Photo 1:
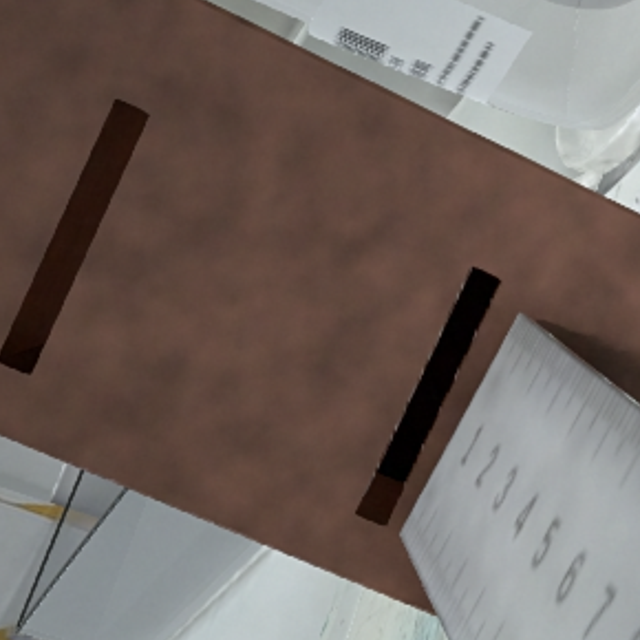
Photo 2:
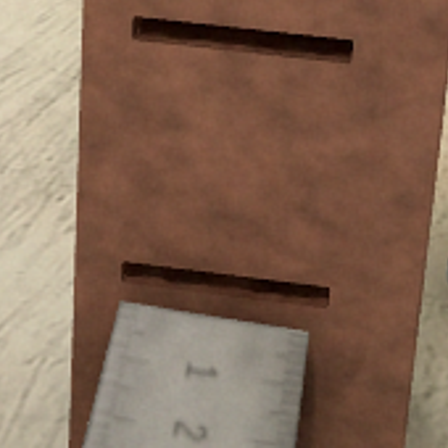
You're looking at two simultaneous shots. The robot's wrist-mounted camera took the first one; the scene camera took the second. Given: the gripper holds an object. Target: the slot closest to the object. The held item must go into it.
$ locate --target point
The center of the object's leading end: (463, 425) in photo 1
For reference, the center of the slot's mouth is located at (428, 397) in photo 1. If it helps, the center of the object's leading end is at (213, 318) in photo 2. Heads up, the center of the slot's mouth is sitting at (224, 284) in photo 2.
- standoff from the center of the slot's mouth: 2 mm
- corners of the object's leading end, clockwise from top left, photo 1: (518, 313), (527, 317), (408, 537), (399, 533)
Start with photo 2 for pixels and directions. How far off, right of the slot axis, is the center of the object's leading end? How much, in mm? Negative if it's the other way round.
0
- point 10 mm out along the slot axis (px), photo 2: (214, 327)
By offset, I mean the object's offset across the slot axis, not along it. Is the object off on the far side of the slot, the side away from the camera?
Yes
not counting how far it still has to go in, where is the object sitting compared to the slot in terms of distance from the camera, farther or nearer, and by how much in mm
farther, 4 mm
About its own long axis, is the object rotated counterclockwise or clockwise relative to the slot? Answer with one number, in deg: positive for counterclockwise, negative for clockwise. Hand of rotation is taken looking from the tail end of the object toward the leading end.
-3.3
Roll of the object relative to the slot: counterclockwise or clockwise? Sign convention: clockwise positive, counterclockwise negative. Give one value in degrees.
3.3
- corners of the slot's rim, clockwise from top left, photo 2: (122, 261), (330, 287), (328, 308), (121, 282)
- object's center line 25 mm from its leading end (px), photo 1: (502, 477)
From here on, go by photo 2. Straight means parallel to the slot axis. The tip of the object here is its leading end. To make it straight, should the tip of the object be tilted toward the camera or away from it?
The tip should be tilted 9.8° away from the camera.
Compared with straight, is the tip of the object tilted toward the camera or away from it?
The tip is tilted 9.8° toward the camera.
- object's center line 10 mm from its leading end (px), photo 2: (203, 373)
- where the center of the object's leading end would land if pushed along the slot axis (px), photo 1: (464, 423)
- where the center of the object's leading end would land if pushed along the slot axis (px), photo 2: (215, 311)
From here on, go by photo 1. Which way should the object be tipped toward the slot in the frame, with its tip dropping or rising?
dropping
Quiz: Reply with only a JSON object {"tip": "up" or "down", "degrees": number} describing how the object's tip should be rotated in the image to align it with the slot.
{"tip": "down", "degrees": 3.8}
